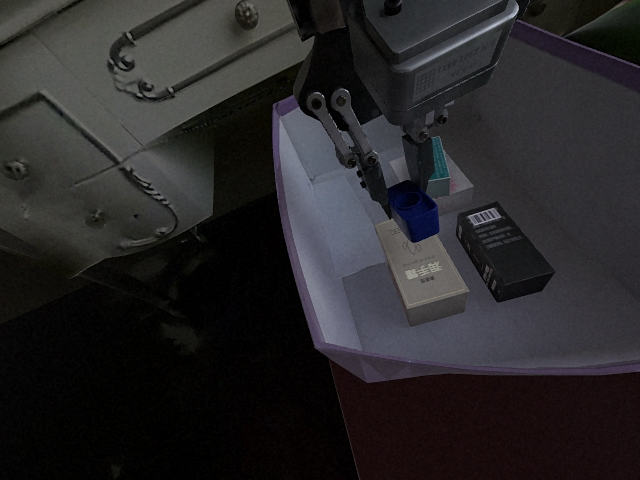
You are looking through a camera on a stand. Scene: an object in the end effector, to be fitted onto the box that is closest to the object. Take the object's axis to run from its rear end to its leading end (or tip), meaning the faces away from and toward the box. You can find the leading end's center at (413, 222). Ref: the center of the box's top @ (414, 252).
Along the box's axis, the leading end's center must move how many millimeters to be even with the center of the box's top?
38.1 mm
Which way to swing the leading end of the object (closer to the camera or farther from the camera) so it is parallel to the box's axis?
Farther
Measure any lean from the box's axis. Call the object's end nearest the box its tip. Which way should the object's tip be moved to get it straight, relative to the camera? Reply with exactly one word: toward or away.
away
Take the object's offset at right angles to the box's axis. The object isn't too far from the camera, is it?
Yes, it is.
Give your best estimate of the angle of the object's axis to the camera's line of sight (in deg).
49
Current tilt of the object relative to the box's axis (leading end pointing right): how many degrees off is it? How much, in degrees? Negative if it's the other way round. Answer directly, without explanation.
+6
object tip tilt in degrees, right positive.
6
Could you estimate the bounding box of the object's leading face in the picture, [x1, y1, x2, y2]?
[388, 202, 442, 246]
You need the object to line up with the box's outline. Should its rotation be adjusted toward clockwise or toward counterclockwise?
It should be adjusted toward clockwise.
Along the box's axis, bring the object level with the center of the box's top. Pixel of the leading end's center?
(415, 248)
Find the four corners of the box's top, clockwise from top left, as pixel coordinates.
(374, 223), (422, 207), (469, 291), (406, 308)
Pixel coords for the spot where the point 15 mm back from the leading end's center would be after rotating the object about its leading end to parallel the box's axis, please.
(412, 210)
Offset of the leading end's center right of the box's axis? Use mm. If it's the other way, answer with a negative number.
+0.9
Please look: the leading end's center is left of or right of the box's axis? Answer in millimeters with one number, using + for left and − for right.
-0.9
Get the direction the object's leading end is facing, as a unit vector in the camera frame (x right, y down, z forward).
[0.39, 0.70, 0.60]
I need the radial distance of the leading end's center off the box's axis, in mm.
4.4
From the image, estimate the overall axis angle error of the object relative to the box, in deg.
12
